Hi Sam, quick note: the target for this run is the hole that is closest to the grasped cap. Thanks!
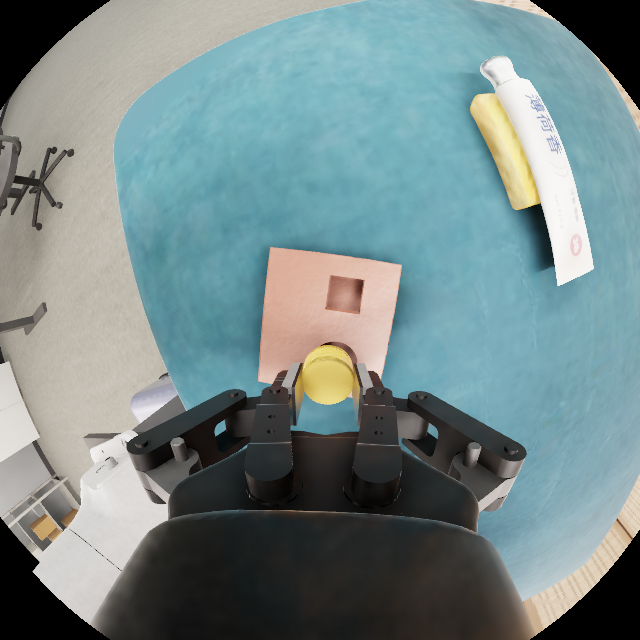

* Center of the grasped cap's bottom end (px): [328, 368]
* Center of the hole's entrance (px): [334, 364]
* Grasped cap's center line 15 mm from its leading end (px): [327, 378]
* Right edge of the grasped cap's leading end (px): [352, 372]
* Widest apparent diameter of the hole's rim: 47 px
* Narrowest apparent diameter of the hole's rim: 43 px
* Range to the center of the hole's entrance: 17.9 cm
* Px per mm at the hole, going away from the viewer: 1.4
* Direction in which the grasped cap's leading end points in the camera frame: [0.04, -0.21, 0.98]
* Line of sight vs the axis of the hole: 20°
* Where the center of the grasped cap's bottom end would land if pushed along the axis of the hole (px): [329, 360]

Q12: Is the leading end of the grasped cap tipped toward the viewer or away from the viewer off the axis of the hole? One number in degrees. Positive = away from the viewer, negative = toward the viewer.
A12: -1
